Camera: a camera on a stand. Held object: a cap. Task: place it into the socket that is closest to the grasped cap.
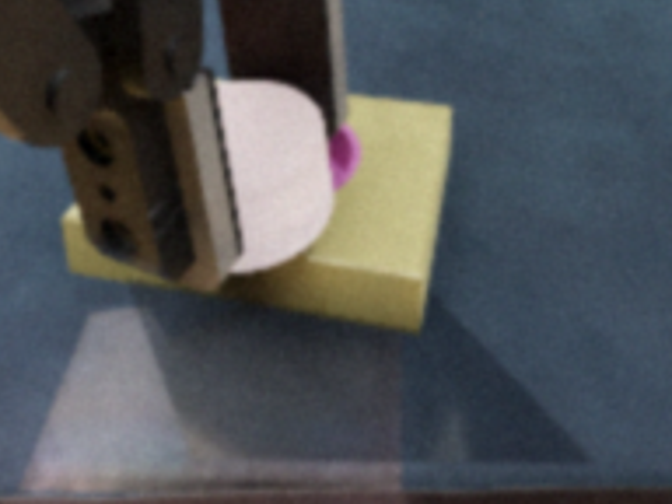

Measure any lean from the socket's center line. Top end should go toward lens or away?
away
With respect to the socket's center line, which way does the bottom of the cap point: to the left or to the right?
Right
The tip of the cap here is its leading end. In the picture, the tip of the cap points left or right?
right
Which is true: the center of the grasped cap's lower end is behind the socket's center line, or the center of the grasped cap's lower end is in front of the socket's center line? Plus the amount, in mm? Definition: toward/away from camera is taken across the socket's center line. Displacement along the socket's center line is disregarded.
21.0 mm in front
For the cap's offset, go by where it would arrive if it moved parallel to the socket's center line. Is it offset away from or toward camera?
Toward
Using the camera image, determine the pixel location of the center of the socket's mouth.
(268,151)
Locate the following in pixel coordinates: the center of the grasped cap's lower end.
(245,205)
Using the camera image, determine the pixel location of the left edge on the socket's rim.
(184,156)
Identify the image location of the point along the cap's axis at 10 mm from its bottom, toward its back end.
(237,161)
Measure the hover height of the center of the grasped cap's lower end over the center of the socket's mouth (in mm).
3.1
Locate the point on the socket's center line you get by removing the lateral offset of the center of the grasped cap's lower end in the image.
(268,138)
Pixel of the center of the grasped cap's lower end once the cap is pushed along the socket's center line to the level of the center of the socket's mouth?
(246,219)
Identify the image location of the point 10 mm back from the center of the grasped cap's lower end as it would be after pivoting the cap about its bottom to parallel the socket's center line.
(242,158)
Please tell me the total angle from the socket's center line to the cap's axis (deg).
6
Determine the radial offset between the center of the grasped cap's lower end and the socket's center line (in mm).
21.6
